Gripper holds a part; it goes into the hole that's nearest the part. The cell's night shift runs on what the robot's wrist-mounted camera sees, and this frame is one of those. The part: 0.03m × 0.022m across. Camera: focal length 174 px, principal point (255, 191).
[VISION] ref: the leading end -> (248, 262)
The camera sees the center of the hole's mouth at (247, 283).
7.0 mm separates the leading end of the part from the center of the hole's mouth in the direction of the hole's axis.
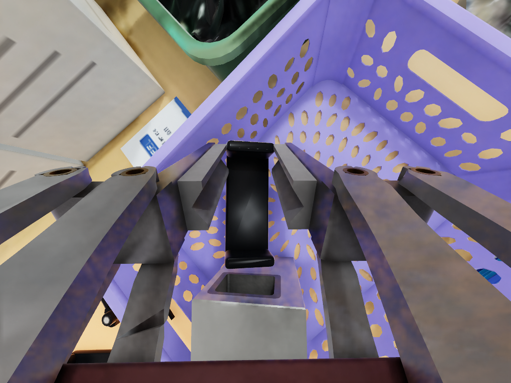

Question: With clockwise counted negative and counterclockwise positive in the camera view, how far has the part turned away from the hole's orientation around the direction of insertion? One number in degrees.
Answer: +17°

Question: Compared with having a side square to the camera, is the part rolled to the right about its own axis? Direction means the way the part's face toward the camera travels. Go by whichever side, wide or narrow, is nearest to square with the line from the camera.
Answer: yes

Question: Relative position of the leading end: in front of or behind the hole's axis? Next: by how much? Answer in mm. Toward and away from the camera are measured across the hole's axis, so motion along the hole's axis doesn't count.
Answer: behind, 13.4 mm

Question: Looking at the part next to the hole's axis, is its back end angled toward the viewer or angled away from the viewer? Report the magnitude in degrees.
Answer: toward, 1°

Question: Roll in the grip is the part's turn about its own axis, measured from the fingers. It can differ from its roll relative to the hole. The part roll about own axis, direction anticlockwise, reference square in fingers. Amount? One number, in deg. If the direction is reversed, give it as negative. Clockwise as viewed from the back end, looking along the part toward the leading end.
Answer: 8

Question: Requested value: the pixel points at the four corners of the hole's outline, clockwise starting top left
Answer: (227, 273), (275, 276), (273, 295), (213, 291)

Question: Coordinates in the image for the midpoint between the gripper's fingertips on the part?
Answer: (250, 159)

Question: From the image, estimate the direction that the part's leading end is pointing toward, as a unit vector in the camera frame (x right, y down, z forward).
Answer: [-0.01, 1.00, -0.05]

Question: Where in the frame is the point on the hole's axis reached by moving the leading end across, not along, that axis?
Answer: (247, 270)

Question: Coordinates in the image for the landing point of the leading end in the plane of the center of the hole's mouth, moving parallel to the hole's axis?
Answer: (248, 273)

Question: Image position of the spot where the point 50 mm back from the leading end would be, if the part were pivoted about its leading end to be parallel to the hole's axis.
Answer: (248, 185)
